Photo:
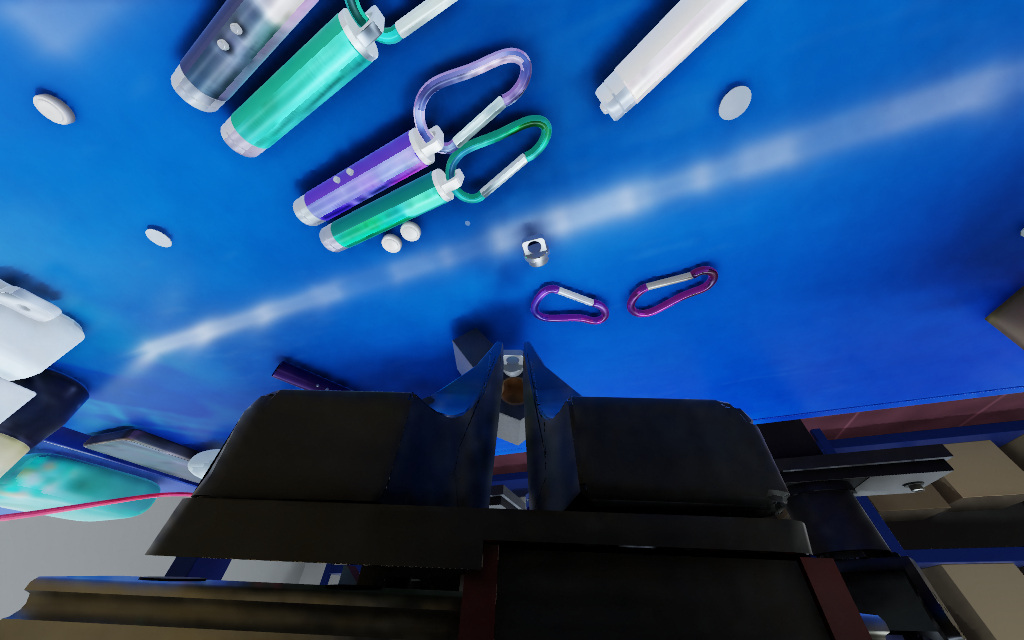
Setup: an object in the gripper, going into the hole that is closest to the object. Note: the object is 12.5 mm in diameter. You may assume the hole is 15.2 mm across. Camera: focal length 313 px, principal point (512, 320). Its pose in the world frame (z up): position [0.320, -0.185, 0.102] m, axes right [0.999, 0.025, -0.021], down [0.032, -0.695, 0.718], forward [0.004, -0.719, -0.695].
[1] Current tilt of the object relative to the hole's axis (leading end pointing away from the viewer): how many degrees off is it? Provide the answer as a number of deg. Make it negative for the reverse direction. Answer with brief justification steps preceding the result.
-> If it were straight, the object would be seen about 35° from end-on
It's seen about 36° from end-on
Its rear end leans 36 - 35 = 1° away from the viewer, so its leading end points toward the viewer
=> -1

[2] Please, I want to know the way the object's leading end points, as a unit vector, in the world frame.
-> [0.04, -1.00, 0.02]

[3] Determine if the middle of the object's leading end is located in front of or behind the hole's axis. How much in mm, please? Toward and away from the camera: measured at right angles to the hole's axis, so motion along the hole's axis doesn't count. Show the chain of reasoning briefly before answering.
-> Leading end at (512, 369), hole at (515, 390)
Gap along the axis ≈ 13.4 mm
Pushed straight in, it lands at (512, 383)
Its miss has a component of 6.7 px away from the viewer
Scale that way ≈ 1.61 px/mm
Offset = 6.7 / 1.61 = 4.2 mm
=> behind, 4.2 mm

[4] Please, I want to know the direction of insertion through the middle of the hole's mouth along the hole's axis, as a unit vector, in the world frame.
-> [0.00, -1.00, 0.00]

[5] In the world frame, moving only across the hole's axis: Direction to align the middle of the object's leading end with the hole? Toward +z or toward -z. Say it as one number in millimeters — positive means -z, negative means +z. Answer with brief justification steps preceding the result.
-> Move to the right ≈ 1.8 mm, along [1.00, 0.00, 0.03]
Move away from the viewer ≈ -4.1 mm, along [0.03, 0.00, -1.00]
z: 1.8 × 0.03 + -4.1 × -1.0 = 4.2 mm
=> -4.2

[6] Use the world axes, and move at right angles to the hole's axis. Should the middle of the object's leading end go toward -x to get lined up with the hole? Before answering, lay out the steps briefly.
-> Move to the right ≈ 1.8 mm, along [1.00, 0.00, 0.03]
Move away from the viewer ≈ -4.1 mm, along [0.03, 0.00, -1.00]
x: 1.8 × 1.0 + -4.1 × 0.03 = 1.7 mm
=> no

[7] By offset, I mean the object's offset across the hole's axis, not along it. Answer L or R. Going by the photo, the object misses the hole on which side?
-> L

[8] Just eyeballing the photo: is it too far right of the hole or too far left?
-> It's too far left.
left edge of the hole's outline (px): (500, 389)
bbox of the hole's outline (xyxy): [500, 378, 529, 403]
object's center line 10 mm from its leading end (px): (512, 356)
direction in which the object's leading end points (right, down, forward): [0.01, 0.71, 0.71]
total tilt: 2°
